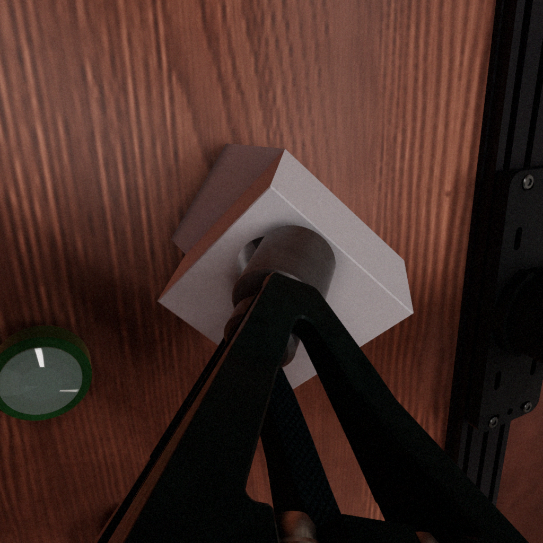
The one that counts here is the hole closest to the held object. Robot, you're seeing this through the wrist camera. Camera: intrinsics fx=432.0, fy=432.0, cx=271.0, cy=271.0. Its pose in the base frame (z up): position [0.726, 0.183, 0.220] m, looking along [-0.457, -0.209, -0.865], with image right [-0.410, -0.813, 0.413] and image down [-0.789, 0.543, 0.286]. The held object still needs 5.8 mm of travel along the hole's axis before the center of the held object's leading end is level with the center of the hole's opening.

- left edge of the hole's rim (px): [237, 260]

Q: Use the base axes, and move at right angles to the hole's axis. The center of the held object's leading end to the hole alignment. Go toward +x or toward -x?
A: -x
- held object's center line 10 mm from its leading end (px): [288, 276]
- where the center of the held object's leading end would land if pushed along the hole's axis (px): [298, 249]

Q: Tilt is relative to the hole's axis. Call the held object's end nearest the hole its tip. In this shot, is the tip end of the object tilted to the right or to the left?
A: It's tilted to the right.
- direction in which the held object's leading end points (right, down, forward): [0.28, -0.55, 0.78]
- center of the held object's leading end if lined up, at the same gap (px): [271, 278]

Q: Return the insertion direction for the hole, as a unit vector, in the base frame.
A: [0.00, -0.60, -0.80]
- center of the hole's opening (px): [274, 269]
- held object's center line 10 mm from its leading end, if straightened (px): [293, 276]
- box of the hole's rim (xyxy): [236, 235, 313, 300]

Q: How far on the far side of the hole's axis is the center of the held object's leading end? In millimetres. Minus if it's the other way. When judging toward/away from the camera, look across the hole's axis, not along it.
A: -10.0

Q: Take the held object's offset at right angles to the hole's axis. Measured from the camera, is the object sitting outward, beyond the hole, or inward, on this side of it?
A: Inward

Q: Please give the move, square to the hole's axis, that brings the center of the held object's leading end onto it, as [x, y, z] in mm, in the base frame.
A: [-4.6, 8.8, -6.6]
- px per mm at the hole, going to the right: 2.9
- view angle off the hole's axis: 35°

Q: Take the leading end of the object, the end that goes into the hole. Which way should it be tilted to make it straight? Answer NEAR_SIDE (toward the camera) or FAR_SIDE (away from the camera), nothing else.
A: FAR_SIDE

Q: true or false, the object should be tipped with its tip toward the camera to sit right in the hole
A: false
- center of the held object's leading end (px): [296, 259]
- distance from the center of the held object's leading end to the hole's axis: 11.9 mm
